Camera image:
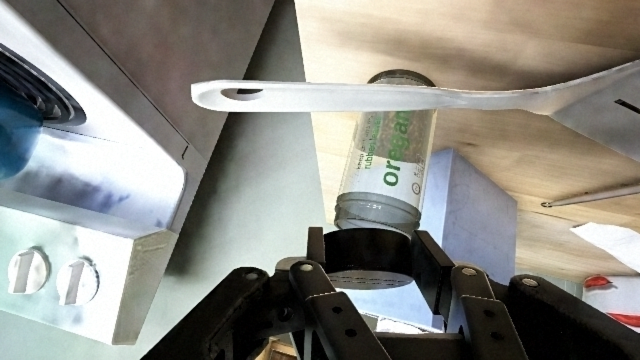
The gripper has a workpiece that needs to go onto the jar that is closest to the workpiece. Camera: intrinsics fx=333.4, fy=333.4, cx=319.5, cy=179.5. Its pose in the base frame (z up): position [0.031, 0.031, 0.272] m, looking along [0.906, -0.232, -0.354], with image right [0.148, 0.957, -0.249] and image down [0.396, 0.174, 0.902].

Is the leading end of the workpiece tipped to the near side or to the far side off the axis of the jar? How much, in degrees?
Far side, 5 deg
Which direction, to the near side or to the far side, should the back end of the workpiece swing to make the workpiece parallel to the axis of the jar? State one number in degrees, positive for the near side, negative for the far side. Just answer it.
-5
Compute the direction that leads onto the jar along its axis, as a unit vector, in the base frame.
[0.00, 0.00, -1.00]
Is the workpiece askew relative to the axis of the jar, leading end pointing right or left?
Left
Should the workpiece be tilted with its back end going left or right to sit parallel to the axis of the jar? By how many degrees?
Left, 13 deg
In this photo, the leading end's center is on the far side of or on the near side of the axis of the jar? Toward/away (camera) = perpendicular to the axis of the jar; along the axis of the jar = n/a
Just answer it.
Near side
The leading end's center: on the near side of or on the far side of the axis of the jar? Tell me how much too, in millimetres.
Near side, 4 mm
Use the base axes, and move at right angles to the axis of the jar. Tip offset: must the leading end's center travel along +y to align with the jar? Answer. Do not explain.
Yes
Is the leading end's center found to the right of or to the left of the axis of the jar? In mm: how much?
Left, 4 mm
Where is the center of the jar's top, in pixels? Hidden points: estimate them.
(372, 233)
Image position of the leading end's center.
(362, 243)
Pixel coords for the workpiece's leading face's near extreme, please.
(363, 227)
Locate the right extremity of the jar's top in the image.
(414, 242)
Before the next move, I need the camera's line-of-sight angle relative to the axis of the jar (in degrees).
76 deg
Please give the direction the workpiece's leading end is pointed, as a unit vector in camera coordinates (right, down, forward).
[0.02, -0.88, 0.47]
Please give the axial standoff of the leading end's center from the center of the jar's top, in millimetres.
8 mm
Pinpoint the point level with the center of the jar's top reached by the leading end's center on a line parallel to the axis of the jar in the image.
(365, 229)
